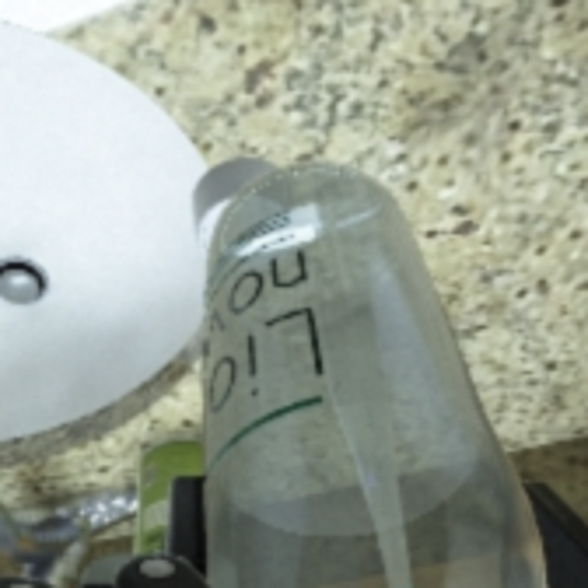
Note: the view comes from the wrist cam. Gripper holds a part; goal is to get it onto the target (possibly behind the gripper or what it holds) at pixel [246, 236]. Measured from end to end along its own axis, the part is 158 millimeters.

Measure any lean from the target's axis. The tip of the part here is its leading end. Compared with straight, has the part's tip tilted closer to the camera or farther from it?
Farther from the camera.
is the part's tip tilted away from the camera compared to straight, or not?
yes
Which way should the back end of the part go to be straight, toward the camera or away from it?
Away from the camera, by 6°.
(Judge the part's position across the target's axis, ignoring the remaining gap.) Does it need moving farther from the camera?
Yes.
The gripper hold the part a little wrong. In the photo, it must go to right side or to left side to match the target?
Left side
